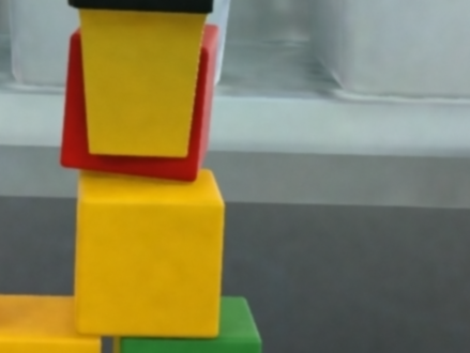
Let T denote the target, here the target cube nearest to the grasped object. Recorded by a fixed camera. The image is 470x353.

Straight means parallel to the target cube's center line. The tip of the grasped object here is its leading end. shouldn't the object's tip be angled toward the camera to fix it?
yes

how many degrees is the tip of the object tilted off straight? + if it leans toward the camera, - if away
-2.5°

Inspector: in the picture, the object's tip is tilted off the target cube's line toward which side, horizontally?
Left

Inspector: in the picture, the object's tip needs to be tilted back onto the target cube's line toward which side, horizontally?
Right

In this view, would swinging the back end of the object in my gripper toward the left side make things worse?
No

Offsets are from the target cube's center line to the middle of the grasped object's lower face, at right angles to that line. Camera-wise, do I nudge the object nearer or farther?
nearer

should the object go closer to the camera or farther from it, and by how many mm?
closer to the camera, 16 mm

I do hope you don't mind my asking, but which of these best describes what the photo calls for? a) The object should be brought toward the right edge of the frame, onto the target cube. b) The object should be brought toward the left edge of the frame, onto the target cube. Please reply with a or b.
a
